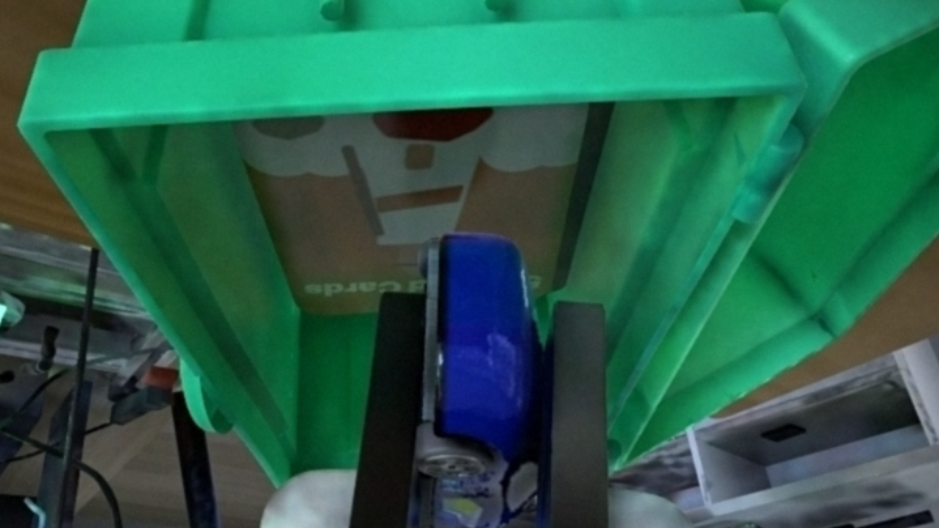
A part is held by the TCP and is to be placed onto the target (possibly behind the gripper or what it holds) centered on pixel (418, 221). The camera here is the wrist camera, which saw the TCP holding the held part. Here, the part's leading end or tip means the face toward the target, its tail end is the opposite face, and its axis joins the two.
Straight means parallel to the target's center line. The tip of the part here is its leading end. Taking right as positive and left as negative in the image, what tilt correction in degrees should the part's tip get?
-6°
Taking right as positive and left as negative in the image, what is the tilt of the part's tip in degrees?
6°
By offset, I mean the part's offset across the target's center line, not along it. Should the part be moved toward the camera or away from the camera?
away from the camera
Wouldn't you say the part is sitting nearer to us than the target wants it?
Yes
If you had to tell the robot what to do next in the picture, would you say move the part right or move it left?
I'd say move it left.
